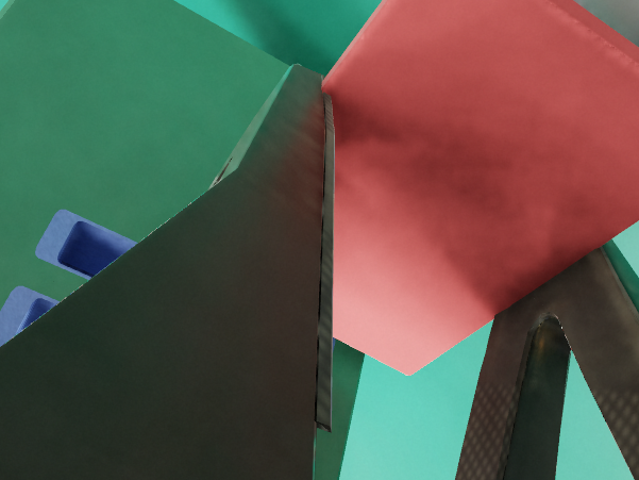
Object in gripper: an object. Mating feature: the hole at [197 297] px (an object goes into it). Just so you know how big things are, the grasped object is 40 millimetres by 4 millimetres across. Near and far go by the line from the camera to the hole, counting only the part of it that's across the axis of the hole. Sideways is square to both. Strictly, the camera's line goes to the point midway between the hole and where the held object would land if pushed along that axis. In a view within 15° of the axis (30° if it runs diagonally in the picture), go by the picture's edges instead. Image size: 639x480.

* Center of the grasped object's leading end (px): [307, 314]
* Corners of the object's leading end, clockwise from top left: [199, 245], [413, 358], [409, 378], [190, 265]
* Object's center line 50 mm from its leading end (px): [498, 135]
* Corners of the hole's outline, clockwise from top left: [77, 218], [320, 329], [309, 372], [54, 260]
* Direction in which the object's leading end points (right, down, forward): [-0.51, 0.50, 0.70]
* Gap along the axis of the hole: 11 mm
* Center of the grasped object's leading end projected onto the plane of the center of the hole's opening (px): [278, 340]
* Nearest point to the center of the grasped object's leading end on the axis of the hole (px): [222, 268]
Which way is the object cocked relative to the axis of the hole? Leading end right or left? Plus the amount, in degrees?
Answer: Right, 1 degree
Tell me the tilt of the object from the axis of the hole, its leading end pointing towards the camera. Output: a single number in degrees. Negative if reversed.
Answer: 1
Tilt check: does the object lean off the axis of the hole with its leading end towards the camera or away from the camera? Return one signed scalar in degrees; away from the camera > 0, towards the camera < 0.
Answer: -1
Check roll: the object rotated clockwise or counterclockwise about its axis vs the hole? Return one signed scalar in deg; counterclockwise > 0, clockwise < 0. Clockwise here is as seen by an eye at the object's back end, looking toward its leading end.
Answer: -4
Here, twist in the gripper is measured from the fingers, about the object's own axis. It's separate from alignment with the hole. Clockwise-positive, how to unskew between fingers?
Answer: -5°
